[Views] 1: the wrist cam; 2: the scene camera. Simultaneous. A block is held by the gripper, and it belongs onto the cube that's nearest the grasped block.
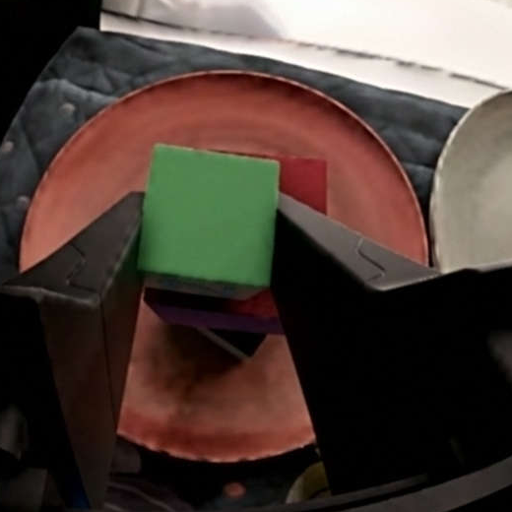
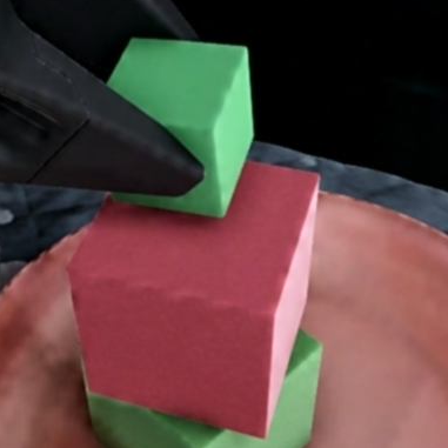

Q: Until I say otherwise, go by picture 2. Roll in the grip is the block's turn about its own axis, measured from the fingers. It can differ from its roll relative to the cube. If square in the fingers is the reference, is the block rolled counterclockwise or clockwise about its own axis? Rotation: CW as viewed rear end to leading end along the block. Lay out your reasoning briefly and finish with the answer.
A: Across its leading end, its midline runs from (131, 160) to (239, 176)
Square in the fingers, that would run from (128, 166) to (241, 169)
So it's rolled about 9° clockwise
=> Clockwise

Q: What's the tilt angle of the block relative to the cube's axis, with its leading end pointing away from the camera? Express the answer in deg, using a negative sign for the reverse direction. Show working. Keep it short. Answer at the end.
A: Leading end at (184, 168)
20 mm back along its center line: (174, 108)
If it were straight, that would be at (181, 102)
The difference has a component of 5.1 px towards the camera
At about 2.49 px/mm, that's 5.1 / 2.49 = 2.0 mm
Its rear end leans asin(2.0 / 20) = 6° that way, so its leading end points away from the camera
=> 6

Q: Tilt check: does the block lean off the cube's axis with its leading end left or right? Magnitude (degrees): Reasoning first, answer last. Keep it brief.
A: Leading end at (184, 168)
20 mm back along its center line: (174, 108)
If it were straight, that would be at (181, 102)
The difference has a component of 7.4 px left
At about 4.27 px/mm, that's 7.4 / 4.27 = 1.7 mm
Its rear end leans asin(1.7 / 20) = 5° that way, so its leading end points right
=> Right, 5°

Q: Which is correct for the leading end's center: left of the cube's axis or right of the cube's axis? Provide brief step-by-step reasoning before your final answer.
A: Leading end at (184, 168), cube at (198, 217)
Gap along the axis ≈ 5.1 mm
Pushed straight on, it lands at (184, 183)
Its miss has a component of 12.7 px left
Scale that way ≈ 4.01 px/mm
Offset = 12.7 / 4.01 = 3.2 mm
=> Left

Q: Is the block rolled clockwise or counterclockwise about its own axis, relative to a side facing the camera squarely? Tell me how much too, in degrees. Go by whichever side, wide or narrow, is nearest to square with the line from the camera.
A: Clockwise, 24°

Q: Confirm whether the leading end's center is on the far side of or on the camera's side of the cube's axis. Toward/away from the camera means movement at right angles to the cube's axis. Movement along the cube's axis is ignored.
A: Far side

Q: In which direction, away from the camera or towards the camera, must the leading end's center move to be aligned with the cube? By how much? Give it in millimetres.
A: Towards, 12.8 mm

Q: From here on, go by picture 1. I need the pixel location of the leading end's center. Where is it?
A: (199, 242)

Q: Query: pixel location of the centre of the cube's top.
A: (242, 228)

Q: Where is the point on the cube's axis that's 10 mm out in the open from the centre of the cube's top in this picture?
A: (243, 216)

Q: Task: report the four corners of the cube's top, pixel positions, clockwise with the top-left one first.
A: (170, 144), (328, 158), (322, 321), (141, 302)

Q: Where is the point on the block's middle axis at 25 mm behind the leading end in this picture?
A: (208, 217)

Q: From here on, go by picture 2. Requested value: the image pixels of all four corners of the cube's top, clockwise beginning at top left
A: (138, 139), (321, 171), (275, 315), (63, 267)

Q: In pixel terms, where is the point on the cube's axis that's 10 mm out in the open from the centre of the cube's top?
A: (197, 186)

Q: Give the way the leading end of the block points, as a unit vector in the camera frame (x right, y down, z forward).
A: [0.15, 0.65, 0.74]

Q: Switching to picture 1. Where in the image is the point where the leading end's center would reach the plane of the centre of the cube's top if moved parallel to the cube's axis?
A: (200, 247)
